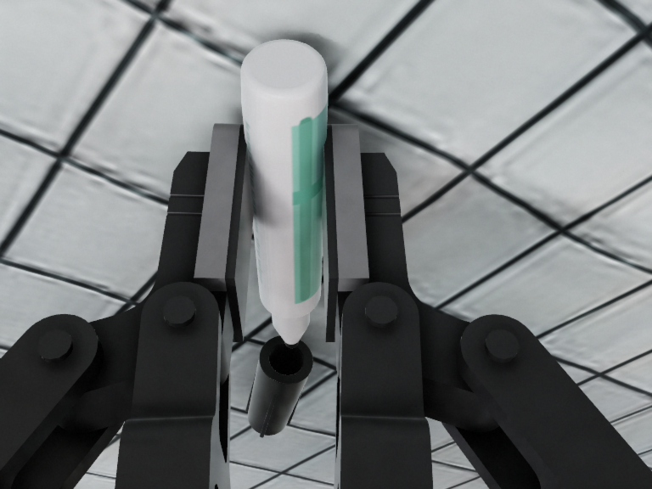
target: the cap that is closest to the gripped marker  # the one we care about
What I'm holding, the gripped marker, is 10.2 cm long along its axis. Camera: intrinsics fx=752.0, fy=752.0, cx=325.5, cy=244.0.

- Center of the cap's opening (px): (286, 358)
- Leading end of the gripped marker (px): (291, 342)
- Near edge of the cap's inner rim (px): (281, 373)
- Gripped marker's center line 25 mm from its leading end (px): (290, 296)
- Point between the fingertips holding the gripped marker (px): (286, 181)
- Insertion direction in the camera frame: [-0.19, 0.58, 0.79]
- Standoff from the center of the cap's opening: 9.9 mm
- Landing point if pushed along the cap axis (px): (286, 358)
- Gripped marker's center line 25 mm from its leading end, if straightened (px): (307, 295)
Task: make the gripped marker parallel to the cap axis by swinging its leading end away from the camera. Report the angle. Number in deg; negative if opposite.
-4
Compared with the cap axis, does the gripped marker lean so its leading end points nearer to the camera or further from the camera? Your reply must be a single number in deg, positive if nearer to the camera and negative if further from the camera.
-4
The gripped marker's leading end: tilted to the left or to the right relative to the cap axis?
Right
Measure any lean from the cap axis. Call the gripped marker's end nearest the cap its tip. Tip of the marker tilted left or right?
Right
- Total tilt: 10 degrees
